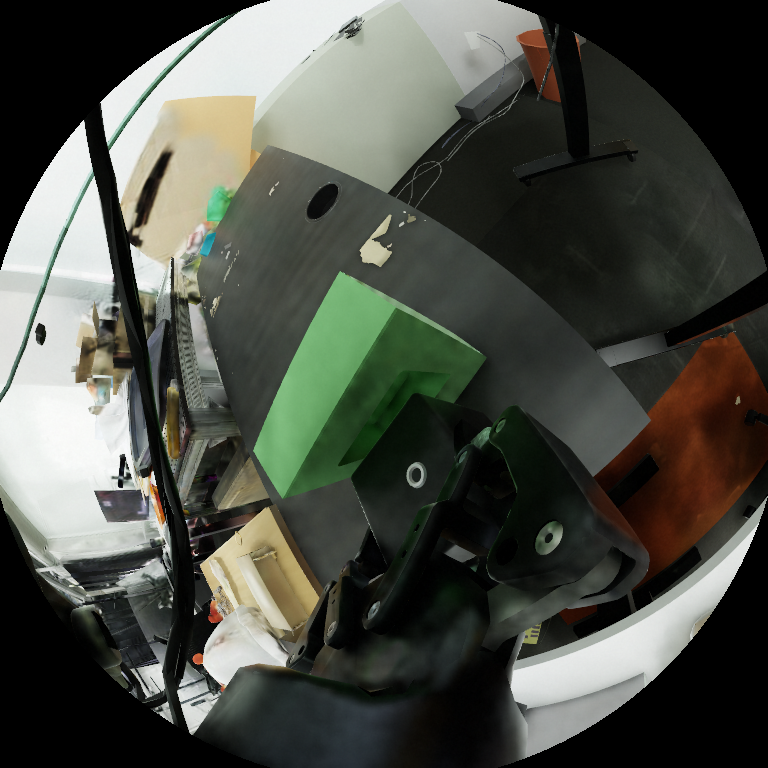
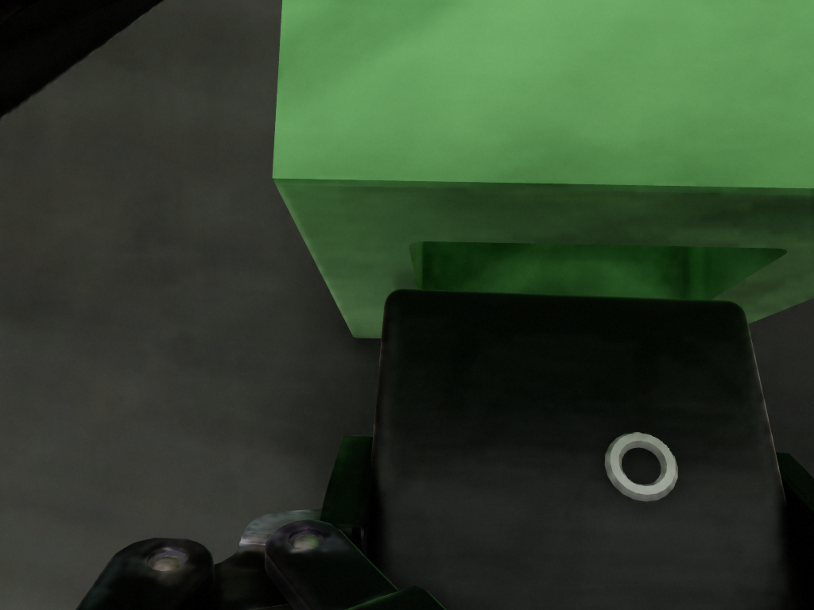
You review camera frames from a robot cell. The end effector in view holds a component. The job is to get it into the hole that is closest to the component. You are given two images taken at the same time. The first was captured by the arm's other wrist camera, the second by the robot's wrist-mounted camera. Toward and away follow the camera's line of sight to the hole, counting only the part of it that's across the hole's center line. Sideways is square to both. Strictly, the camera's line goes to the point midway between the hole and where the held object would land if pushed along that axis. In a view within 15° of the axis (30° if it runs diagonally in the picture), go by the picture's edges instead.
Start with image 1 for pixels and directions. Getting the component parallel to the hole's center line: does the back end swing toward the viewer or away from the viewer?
Away
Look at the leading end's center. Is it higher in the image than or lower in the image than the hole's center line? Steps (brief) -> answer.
Leading end at (419, 443), hole at (399, 417)
Gap along the axis ≈ 20.8 mm
Pushed straight in, it lands at (398, 422)
Its miss has a component of 4.4 px toward the bottom of the picture
Scale that way ≈ 1.46 px/mm
Offset = 4.4 / 1.46 = 3.0 mm
Answer: Lower
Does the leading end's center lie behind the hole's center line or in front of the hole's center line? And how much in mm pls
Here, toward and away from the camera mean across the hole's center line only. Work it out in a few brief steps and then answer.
Image 1: leading end at (419, 443), hole at (399, 417)
Image 2: leading end at (547, 372), hole at (573, 284)
Let g be the gap along the axis, d the offset away from image 1's camera, and s the offset downward in image 1
s ≈ 3.0 mm
In image 1 it looks 21.9 mm out along the axis: 0.94 g + 0.34 d = 21.9
In image 2 it looks -6.4 mm across the axis (right is positive): -0.58 d - 0.82 s = -6.4
Solving: g = 20.8 mm, d = 6.8 mm
Answer: Behind, 6.8 mm
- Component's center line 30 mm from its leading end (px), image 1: (441, 476)
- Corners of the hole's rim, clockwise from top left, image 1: (404, 365), (451, 374), (396, 448), (336, 467)
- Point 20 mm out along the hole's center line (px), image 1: (420, 437)
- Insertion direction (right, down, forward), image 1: [-0.65, -0.61, 0.45]
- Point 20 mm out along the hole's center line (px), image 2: (574, 367)
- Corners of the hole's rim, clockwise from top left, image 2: (410, 241), (808, 248), (684, 314), (412, 308)
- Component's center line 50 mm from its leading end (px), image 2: (560, 585)
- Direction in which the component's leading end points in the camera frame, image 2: [0.04, -0.83, 0.56]
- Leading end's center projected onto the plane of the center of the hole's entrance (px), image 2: (546, 288)
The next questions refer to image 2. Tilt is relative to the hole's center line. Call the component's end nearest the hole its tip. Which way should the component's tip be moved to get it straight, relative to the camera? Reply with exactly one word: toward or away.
toward
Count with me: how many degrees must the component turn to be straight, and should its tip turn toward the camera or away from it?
23 degrees, toward the camera.
